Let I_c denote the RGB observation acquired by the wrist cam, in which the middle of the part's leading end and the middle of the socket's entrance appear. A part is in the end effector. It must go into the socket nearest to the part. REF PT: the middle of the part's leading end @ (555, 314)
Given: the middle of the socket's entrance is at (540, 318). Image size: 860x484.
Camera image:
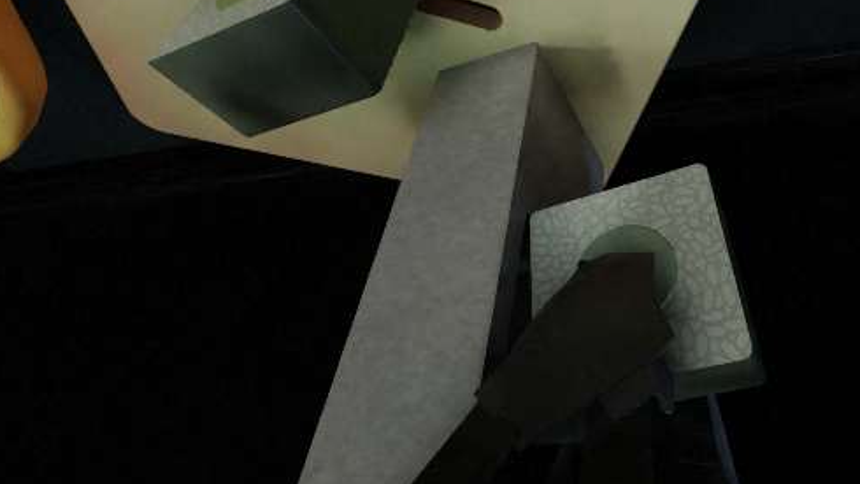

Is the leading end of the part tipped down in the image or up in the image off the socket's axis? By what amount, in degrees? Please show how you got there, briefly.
Leading end at (555, 314)
30 mm back along its center line: (698, 280)
If it were straight, that would be at (701, 294)
The difference has a component of 14.3 px up in the image
At about 5.38 px/mm, that's 14.3 / 5.38 = 2.7 mm
Its rear end leans asin(2.7 / 30) = 5° that way, so its leading end points down in the image
Answer: Down, 5°
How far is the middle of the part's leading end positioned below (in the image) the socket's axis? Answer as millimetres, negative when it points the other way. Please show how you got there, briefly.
Leading end at (555, 314), socket at (540, 318)
Gap along the axis ≈ 3.6 mm
Pushed straight in, it lands at (539, 316)
Its miss has a component of 1.4 px up in the image
Scale that way ≈ 4.93 px/mm
Offset = 1.4 / 4.93 = 0.3 mm
Answer: -0.3
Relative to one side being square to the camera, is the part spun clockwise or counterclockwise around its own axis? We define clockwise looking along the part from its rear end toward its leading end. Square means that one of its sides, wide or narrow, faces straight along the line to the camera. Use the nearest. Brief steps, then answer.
Across its leading end, its midline runs from (551, 235) to (560, 410)
Square to the camera, that would run from (536, 226) to (575, 408)
So it's rolled about 23° clockwise
Answer: Clockwise
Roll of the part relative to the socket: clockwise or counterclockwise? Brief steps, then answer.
Across its leading end, its midline runs from (551, 235) to (560, 410)
Matched to the socket, that would run from (555, 239) to (555, 408)
So it's rolled about 7° counterclockwise
Answer: Counterclockwise
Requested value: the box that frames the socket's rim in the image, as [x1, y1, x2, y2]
[499, 211, 568, 430]
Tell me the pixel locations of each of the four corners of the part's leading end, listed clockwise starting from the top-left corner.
(528, 213), (570, 253), (582, 418), (533, 401)
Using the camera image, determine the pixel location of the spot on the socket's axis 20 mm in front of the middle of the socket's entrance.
(633, 305)
